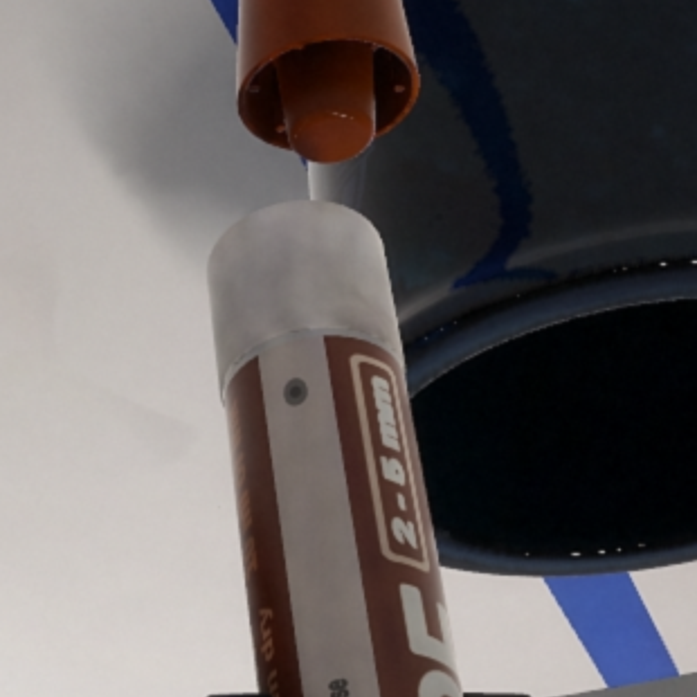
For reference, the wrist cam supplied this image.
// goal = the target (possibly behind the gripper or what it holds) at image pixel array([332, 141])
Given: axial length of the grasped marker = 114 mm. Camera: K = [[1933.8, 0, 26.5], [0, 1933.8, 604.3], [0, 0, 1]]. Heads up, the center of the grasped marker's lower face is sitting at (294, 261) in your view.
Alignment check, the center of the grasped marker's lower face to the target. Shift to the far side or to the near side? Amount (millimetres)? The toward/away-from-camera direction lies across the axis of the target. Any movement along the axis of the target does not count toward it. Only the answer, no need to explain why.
near side, 2.8 mm
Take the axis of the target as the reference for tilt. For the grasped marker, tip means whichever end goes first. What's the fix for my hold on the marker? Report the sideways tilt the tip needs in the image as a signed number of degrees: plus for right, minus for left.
2.7°
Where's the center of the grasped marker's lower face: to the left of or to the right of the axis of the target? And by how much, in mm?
left, 5.0 mm
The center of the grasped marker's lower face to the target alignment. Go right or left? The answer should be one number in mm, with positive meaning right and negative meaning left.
5.0
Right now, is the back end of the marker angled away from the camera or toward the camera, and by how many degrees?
Toward the camera, 7.9 degrees
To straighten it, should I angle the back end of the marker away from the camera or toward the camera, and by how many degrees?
Away from the camera, 7.9 degrees
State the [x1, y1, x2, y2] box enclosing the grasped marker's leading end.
[205, 198, 382, 319]
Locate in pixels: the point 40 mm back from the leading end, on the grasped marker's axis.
(344, 594)
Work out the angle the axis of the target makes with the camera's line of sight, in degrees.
53.0°
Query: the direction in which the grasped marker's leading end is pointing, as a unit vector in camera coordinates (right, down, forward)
[-0.04, -0.84, 0.54]
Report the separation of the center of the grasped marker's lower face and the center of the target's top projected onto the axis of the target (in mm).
12.0 mm
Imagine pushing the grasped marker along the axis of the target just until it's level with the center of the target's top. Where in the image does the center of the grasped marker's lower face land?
(285, 164)
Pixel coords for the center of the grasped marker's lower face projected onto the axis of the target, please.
(342, 239)
